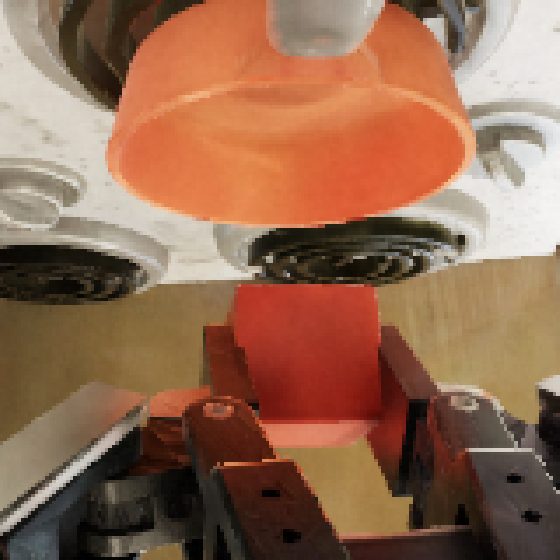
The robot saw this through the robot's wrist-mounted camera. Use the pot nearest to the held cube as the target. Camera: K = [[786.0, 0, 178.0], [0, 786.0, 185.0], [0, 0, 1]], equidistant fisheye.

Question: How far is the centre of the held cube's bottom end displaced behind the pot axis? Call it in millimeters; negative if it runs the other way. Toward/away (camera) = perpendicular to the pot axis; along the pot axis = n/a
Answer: -3.6
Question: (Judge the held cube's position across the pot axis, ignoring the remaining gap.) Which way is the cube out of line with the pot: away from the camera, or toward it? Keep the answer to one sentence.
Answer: It is out of line toward the camera.
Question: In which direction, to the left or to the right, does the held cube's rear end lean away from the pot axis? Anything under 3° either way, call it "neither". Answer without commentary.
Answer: neither
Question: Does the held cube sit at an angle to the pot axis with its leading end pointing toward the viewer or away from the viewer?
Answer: away
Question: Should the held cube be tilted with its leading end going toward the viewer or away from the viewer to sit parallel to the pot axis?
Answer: toward
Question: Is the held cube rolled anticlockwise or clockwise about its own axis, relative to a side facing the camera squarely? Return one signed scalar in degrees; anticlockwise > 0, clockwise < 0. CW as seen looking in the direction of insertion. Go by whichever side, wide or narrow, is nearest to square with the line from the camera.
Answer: -11
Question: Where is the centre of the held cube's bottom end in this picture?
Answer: [295, 307]
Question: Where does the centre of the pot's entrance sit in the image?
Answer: [292, 168]
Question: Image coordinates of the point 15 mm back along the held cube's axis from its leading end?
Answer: [298, 372]
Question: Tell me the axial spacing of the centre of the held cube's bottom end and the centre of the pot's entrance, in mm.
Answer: 34.7
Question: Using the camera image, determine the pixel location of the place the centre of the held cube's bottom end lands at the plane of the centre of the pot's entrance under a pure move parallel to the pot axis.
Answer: [291, 162]
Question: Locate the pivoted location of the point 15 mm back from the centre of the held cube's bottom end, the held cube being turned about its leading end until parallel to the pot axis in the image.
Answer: [296, 374]
